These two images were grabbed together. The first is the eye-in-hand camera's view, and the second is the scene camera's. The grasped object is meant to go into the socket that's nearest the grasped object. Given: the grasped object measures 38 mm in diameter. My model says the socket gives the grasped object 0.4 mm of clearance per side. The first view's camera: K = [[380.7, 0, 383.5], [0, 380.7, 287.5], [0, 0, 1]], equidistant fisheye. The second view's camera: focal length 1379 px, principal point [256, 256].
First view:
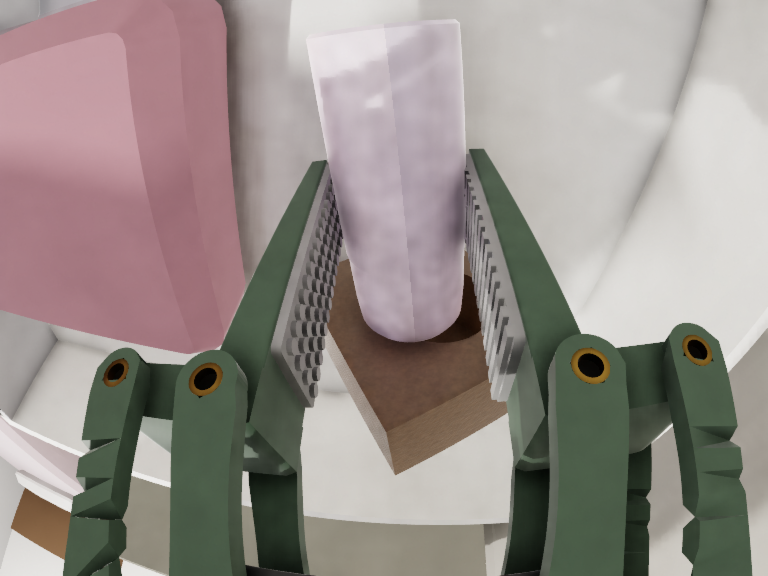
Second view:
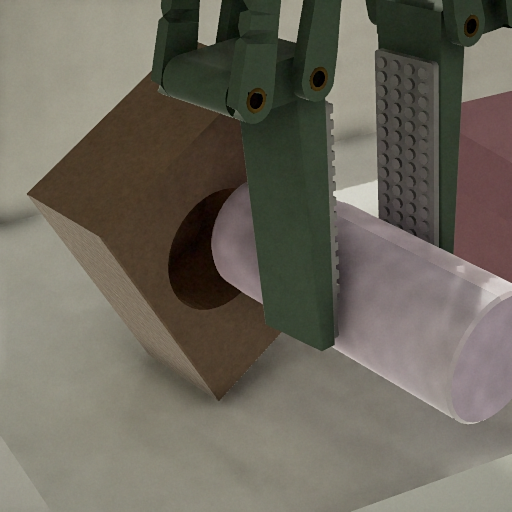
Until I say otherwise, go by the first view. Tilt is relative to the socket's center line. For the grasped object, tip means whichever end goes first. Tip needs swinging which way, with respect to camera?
Away from the camera.
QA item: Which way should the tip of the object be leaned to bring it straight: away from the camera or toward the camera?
The tip should be leaned 1.8° away from the camera.
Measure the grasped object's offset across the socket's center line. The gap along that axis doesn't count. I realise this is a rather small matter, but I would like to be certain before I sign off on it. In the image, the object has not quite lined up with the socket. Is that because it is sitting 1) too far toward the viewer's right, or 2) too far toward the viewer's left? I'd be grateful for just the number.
2
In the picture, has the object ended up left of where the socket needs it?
Yes
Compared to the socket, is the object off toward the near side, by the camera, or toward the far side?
Toward the near side, 4.7 mm.
